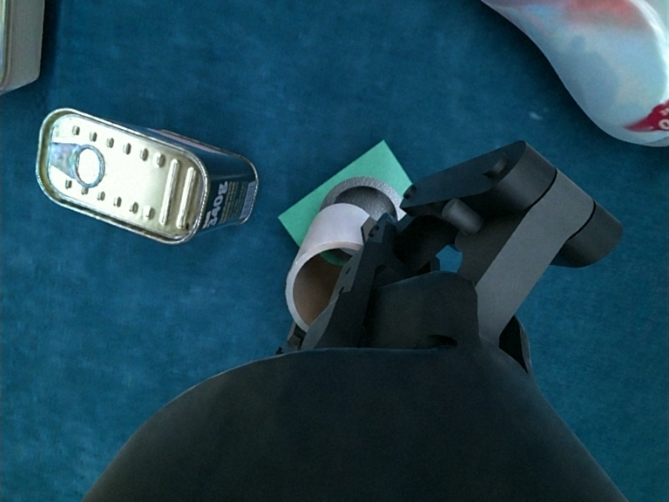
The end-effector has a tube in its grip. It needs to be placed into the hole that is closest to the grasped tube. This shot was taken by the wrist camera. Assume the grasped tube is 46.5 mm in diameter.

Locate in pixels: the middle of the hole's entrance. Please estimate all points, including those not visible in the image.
[362, 221]
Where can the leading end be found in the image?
[343, 237]
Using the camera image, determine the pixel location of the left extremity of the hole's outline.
[326, 221]
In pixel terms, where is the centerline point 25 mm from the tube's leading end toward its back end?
[342, 247]
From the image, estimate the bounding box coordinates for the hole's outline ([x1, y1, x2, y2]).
[326, 185, 398, 256]
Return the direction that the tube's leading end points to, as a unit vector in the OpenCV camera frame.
[0.03, -0.28, 0.96]
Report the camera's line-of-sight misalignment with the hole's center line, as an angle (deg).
7.2
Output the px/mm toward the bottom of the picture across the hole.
1.5
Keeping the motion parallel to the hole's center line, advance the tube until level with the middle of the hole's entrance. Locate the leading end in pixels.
[343, 236]
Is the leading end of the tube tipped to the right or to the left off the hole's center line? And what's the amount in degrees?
3.3 degrees left
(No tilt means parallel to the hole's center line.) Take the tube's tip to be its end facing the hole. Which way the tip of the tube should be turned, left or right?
It should be turned to the right.
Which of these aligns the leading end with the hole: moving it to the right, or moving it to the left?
Right
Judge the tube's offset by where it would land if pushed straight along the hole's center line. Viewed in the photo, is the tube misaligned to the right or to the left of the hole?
Left
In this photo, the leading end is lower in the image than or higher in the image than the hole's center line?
Lower
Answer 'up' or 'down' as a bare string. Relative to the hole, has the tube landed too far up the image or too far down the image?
down
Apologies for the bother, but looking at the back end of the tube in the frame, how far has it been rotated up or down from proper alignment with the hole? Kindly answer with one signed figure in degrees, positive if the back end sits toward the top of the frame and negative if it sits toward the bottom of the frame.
-4.2°
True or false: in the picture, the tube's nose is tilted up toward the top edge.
True
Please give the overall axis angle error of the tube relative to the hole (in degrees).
5.3
